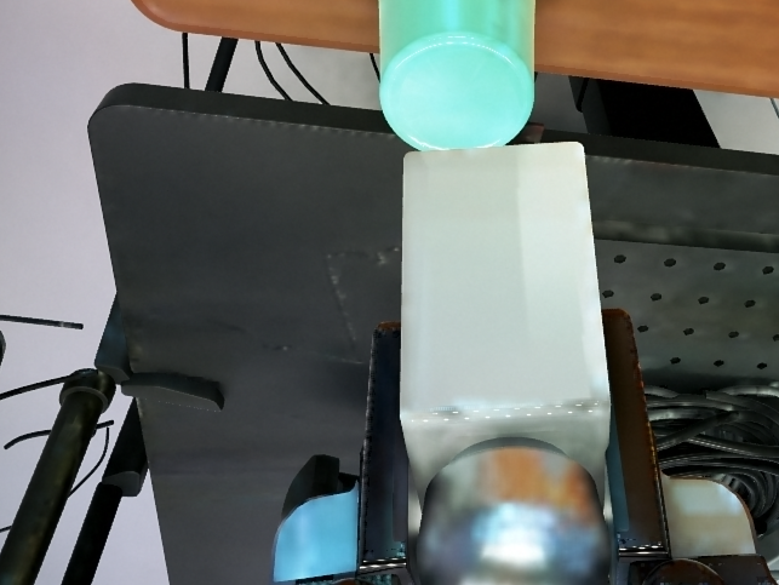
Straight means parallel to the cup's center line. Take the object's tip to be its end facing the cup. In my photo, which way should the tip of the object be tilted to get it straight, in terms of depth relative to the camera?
Toward the camera

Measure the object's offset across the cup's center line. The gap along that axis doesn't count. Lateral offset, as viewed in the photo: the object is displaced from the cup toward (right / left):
Right
